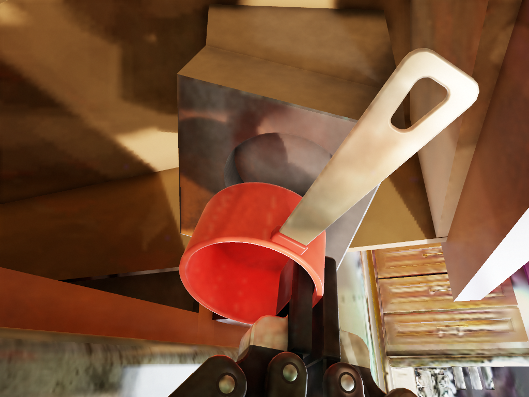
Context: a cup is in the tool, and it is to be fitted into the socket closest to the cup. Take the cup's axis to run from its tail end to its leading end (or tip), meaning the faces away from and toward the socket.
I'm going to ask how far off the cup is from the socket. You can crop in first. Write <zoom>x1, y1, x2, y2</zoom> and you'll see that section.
<zoom>150, 100, 380, 330</zoom>
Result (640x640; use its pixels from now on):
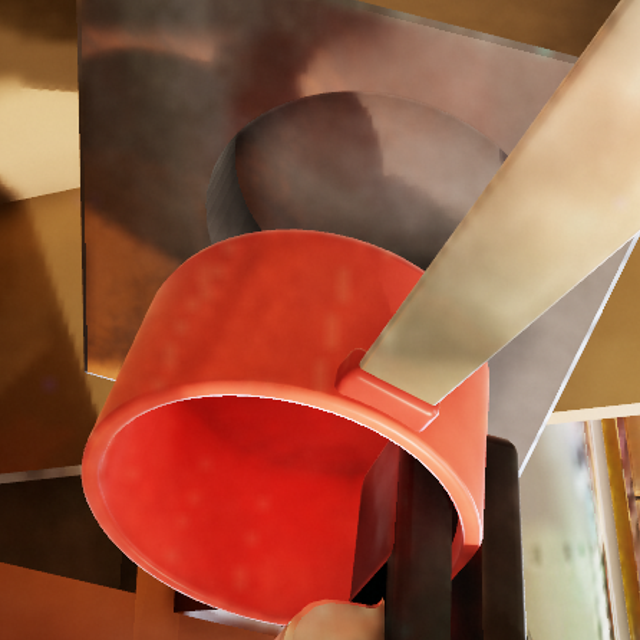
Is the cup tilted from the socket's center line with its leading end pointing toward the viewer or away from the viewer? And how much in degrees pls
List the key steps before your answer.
Leading end at x=317, y=352
30 mm back along its center line: x=277, y=516
If it were straight, that would be at x=264, y=515
The difference has a component of 1.9 px toward the viewer
At about 4.27 px/mm, that's 1.9 / 4.27 = 0.4 mm
Its tail end leans asin(0.4 / 30) = 1° that way, so its leading end points away from the viewer
So: Away, 1 degree
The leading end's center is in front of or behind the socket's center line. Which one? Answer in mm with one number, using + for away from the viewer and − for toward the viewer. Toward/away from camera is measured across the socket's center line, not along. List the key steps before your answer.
Leading end at x=317, y=352, socket at x=371, y=243
Gap along the axis ≈ 22.6 mm
Pushed straight in, it lands at x=348, y=257
Its miss has a component of 20.5 px away from the viewer
Scale that way ≈ 4.49 px/mm
Offset = 20.5 / 4.49 = 4.6 mm
So: 4.6
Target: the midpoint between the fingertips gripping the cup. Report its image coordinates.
x=436, y=456
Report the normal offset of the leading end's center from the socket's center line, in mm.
5.4 mm
